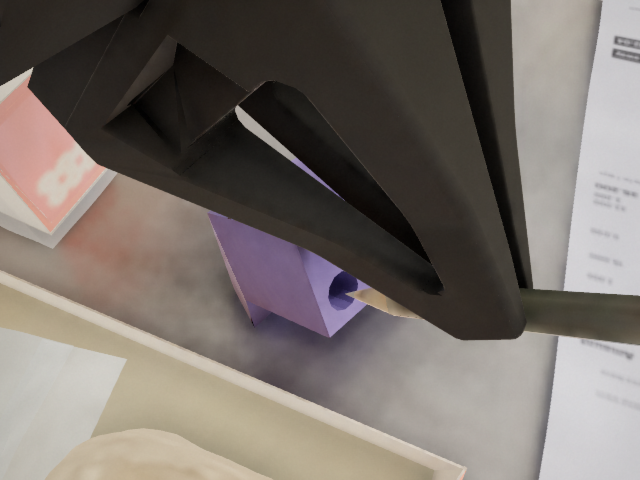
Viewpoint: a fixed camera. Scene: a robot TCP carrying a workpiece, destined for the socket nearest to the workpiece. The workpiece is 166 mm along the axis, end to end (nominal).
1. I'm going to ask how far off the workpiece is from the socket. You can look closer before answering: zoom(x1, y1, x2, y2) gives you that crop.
zoom(270, 220, 390, 340)
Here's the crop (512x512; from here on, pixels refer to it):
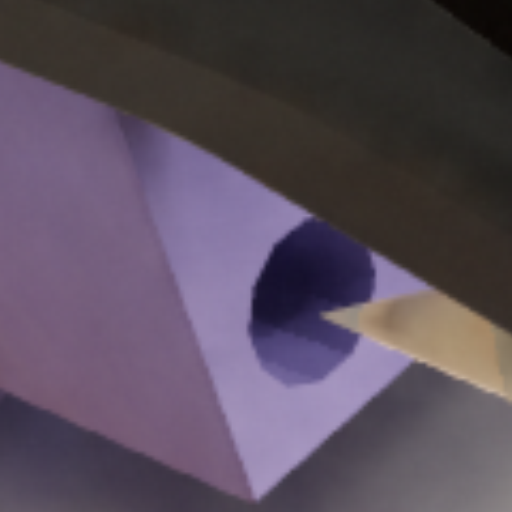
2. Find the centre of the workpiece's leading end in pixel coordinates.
[318, 315]
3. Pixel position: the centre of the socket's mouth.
[313, 301]
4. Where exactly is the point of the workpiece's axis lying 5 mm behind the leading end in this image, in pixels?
[383, 321]
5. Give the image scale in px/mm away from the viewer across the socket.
11.3
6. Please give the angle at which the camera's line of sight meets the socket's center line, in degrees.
47.6 deg
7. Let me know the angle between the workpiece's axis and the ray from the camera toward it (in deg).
45.5 deg
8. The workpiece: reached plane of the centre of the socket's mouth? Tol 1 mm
no
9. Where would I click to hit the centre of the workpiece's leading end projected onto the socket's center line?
[386, 326]
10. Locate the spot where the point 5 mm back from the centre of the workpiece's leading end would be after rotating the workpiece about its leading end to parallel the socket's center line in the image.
[382, 337]
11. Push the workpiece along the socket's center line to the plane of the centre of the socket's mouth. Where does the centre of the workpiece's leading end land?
[245, 288]
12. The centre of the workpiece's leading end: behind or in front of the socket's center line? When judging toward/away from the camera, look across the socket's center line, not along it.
in front
